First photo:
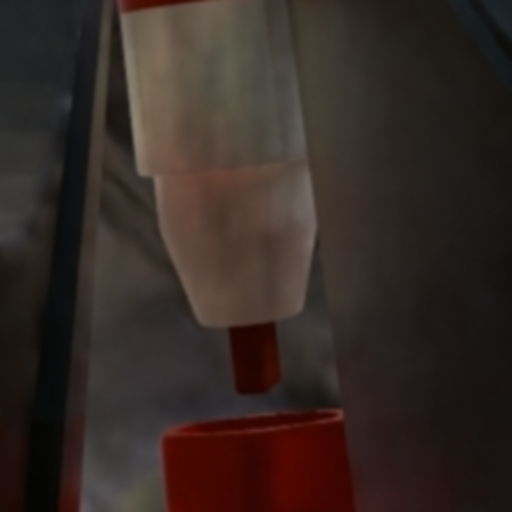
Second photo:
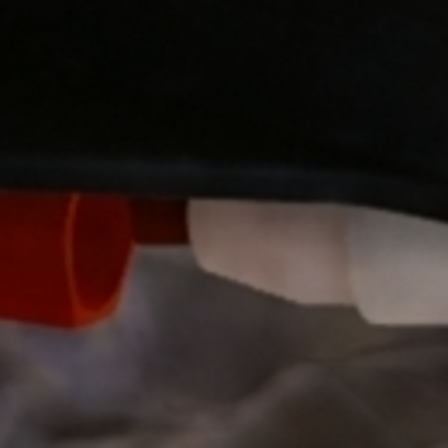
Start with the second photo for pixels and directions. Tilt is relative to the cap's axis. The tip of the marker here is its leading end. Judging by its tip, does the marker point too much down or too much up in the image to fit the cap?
down

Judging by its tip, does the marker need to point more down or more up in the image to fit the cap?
up

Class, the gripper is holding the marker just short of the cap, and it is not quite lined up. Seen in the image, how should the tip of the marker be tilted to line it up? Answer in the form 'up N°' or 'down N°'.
up 6°

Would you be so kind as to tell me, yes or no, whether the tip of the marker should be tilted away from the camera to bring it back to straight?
No

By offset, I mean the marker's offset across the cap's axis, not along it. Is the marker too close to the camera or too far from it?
Too close

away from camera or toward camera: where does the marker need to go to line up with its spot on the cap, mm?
away from camera, 1.3 mm

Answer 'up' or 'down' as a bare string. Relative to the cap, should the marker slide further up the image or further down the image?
down
